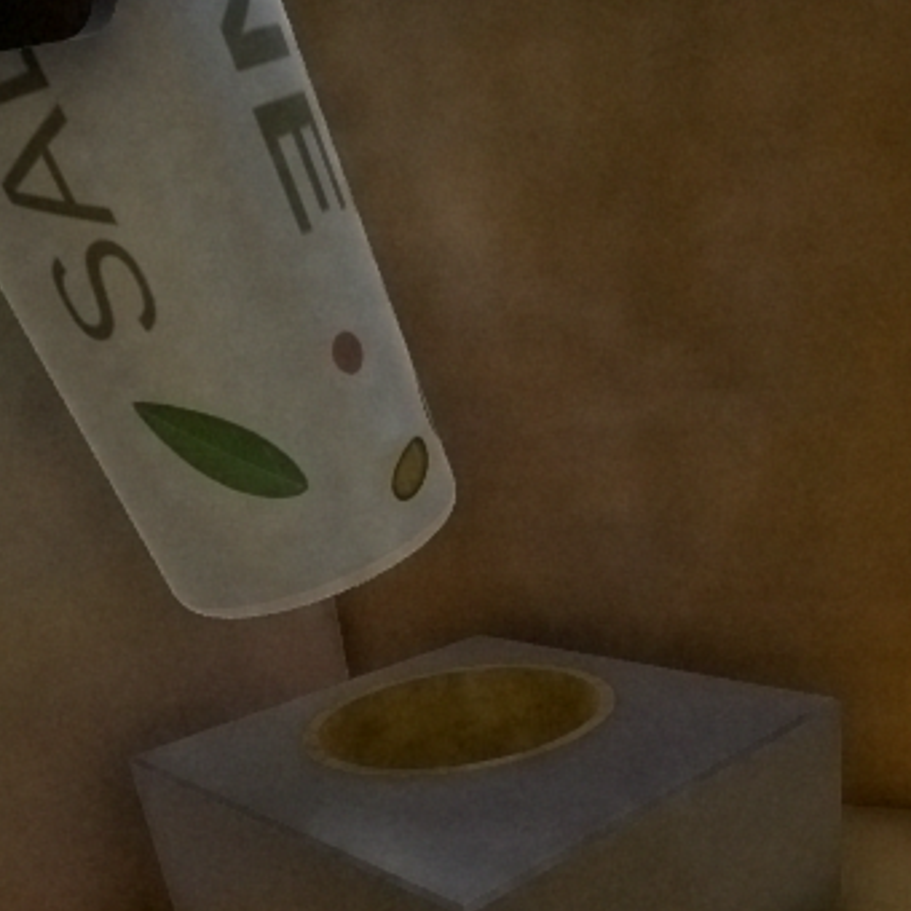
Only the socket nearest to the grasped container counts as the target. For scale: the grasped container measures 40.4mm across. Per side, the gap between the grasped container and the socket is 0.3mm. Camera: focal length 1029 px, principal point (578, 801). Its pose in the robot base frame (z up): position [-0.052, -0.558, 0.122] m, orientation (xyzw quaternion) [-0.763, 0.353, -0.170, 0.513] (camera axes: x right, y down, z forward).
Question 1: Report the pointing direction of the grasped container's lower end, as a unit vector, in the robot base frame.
[0.28, 0.04, -0.96]
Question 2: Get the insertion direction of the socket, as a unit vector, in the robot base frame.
[0.00, 0.00, -1.00]
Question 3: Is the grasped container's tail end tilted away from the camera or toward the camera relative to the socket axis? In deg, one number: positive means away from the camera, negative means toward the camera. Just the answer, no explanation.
-11
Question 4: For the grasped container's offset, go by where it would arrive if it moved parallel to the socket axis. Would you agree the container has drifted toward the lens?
No
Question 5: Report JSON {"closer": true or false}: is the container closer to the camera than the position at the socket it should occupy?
{"closer": false}
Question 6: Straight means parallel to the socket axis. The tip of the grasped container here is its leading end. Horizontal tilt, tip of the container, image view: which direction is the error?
Right
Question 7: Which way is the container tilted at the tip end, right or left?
Right
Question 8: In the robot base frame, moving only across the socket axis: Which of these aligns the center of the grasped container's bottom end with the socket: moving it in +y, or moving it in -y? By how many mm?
12.4 mm -y
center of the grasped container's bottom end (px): (321, 545)
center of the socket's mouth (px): (459, 712)
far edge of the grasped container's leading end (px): (313, 501)
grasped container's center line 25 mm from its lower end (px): (236, 360)
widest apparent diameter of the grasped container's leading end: 295 px
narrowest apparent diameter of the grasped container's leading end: 100 px
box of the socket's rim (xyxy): [316, 667, 600, 769]
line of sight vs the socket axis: 71°
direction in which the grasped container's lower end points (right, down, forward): [0.27, 0.76, 0.60]
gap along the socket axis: 25.2 mm
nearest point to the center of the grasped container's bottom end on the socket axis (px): (431, 536)
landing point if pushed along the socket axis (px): (356, 718)
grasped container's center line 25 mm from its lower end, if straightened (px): (280, 347)
